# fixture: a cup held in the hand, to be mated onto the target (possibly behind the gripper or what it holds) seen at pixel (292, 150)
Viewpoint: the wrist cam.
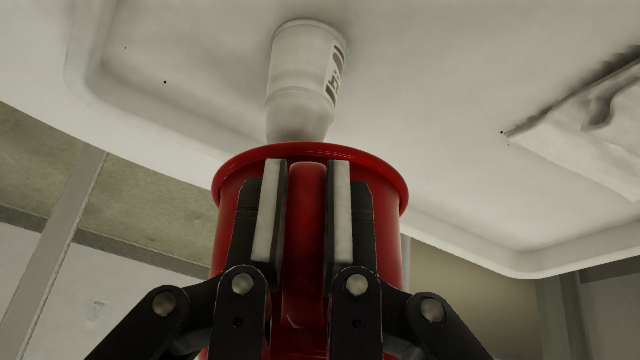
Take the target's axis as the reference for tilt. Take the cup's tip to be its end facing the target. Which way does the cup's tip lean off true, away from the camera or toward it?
Away

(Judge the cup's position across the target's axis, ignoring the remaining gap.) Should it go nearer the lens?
No

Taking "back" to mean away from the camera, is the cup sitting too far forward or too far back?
too far forward

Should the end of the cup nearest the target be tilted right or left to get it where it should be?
right

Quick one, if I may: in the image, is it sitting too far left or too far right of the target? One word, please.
right

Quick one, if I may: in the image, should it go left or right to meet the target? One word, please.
left
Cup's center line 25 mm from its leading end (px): [307, 243]
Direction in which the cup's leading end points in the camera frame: [0.03, -0.86, 0.52]
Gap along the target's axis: 24.1 mm
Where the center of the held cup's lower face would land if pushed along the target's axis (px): [316, 152]
